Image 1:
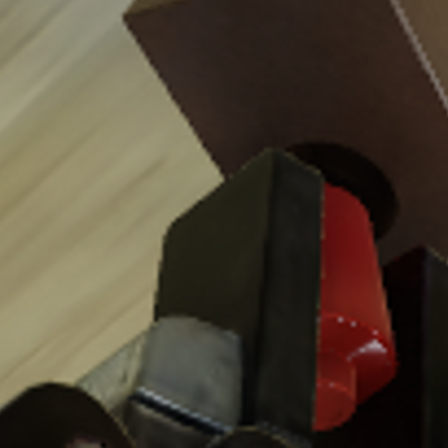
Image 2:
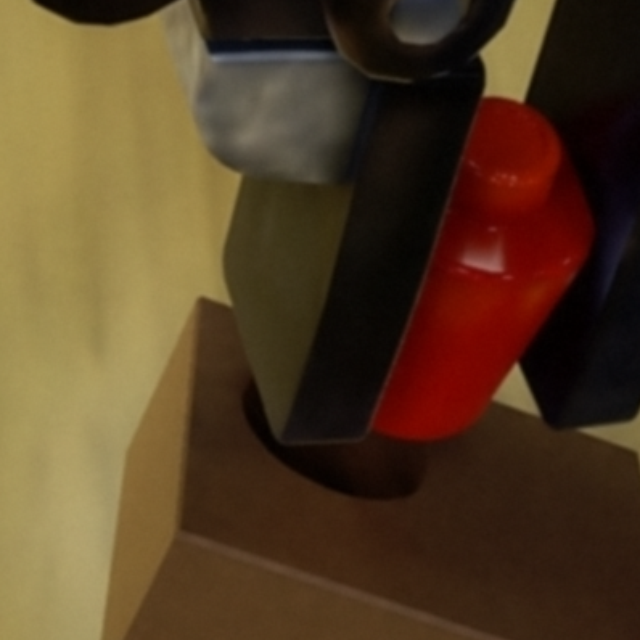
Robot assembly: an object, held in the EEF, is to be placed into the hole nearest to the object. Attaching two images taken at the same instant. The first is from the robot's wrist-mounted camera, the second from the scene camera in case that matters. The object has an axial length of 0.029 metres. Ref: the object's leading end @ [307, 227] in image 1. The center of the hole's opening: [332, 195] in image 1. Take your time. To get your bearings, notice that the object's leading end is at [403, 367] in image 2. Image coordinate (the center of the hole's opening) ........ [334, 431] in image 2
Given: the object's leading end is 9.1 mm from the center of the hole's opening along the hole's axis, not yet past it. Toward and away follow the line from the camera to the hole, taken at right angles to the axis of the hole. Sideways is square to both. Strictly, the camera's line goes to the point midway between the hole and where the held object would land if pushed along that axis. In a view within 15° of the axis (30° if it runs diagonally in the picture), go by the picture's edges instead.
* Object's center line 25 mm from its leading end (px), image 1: [315, 383]
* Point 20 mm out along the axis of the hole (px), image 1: [278, 303]
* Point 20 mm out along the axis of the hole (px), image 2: [433, 248]
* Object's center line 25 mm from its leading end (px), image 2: [490, 170]
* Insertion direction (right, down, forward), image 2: [-0.34, 0.73, 0.59]
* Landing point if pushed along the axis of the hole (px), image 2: [359, 447]
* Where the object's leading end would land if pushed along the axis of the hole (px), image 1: [331, 180]
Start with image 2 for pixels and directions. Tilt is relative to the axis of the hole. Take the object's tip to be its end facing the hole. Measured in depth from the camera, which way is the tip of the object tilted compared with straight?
Away from the camera
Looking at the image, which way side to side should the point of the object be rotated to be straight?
Left
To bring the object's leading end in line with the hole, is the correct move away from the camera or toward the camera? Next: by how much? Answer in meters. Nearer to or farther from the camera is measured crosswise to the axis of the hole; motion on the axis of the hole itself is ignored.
0.000 m
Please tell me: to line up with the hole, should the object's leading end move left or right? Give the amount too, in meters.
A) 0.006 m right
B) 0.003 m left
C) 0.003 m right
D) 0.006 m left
B
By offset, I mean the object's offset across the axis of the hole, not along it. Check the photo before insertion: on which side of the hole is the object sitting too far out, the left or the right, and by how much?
The right, 3 mm
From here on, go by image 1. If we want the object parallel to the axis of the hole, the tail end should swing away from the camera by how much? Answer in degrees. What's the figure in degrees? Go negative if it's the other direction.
+8
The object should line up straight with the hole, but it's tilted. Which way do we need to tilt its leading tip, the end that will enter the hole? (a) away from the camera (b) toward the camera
b
